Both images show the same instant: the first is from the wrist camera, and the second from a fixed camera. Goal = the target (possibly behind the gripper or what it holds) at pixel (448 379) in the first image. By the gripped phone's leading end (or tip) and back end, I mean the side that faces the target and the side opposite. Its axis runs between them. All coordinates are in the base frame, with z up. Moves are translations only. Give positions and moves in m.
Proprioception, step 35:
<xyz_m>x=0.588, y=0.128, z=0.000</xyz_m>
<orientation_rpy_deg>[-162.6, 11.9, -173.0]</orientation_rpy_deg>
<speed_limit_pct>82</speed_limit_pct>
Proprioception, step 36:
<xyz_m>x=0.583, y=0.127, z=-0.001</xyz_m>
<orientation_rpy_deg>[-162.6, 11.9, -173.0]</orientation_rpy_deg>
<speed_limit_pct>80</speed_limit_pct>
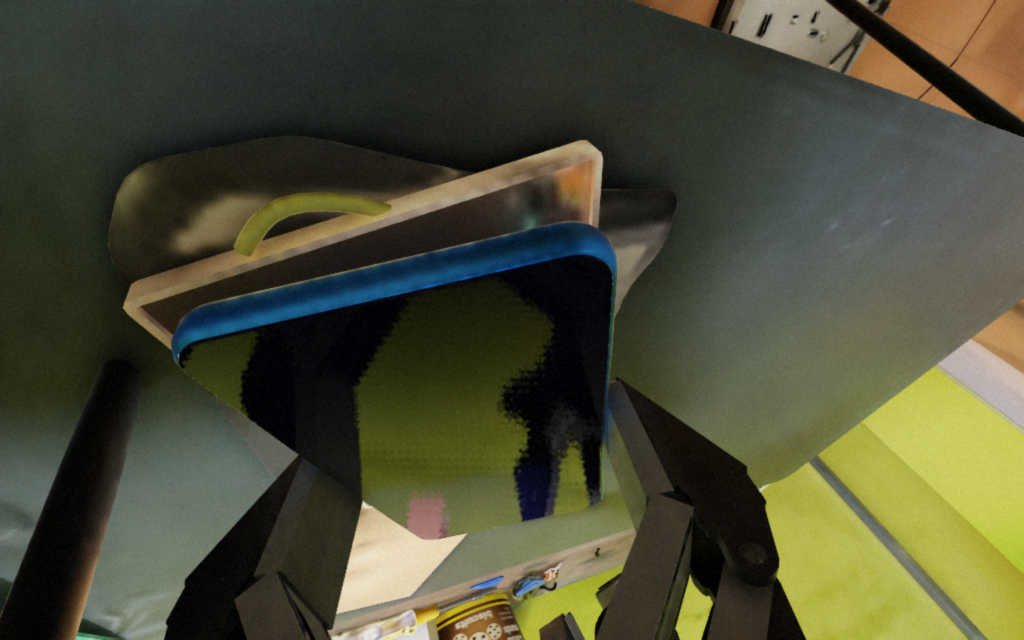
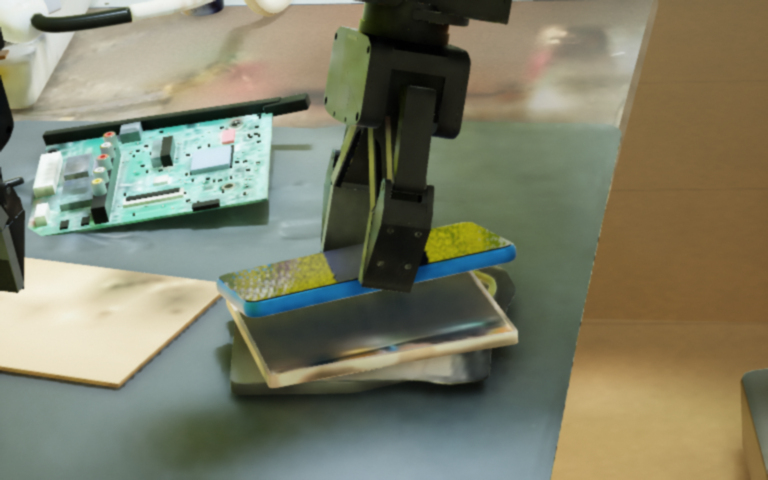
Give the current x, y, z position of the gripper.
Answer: x=0.583, y=0.127, z=-0.001

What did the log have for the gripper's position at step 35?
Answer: x=0.588, y=0.128, z=0.000

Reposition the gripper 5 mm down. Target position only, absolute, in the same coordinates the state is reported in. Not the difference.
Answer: x=0.583, y=0.127, z=-0.006
